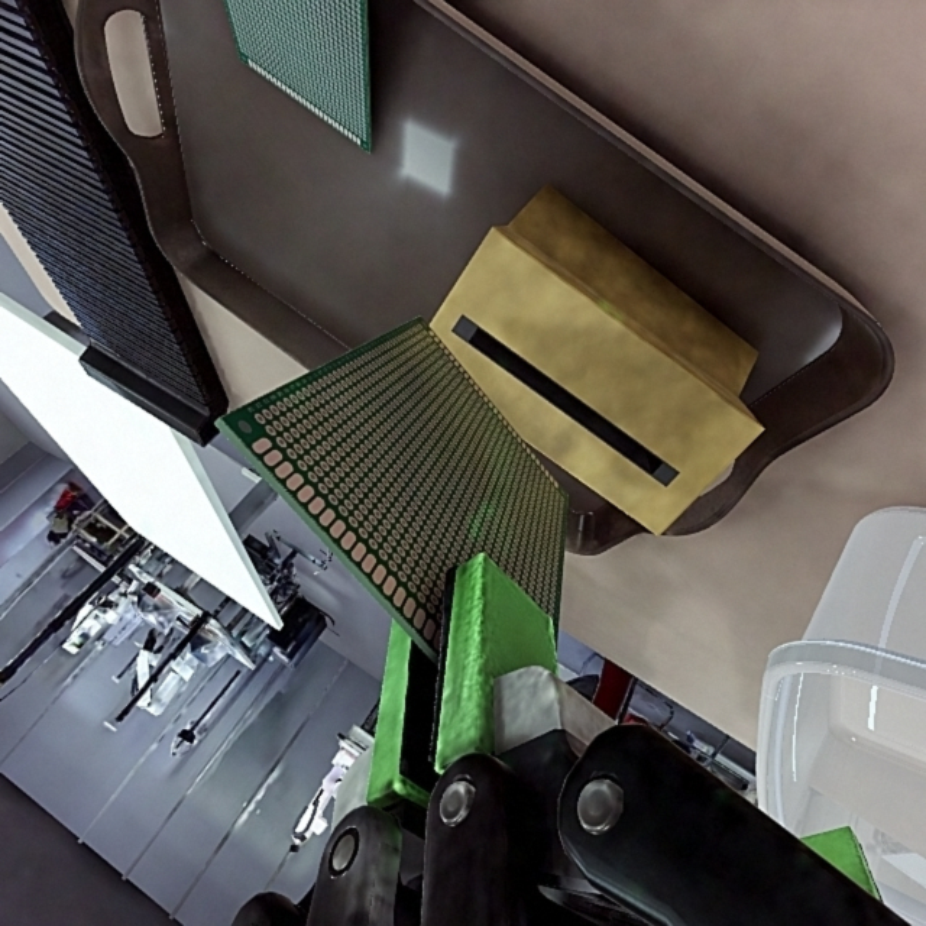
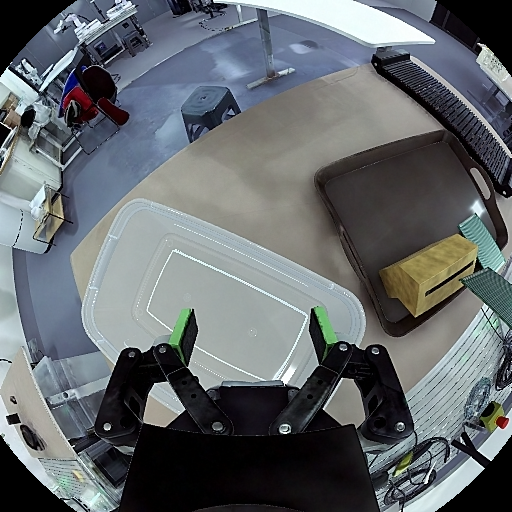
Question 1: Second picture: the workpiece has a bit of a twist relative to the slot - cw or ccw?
cw
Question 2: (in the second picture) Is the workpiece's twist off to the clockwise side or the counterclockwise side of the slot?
clockwise
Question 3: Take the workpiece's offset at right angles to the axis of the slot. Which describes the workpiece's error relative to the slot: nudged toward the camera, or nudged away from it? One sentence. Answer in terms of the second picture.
It's nudged away from the camera.
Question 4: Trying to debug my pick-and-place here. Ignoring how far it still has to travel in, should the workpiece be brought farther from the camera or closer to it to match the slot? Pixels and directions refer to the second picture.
Closer
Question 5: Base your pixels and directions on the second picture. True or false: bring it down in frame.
True
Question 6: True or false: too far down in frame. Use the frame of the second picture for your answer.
False
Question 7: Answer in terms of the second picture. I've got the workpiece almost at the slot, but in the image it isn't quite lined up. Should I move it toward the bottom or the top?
bottom
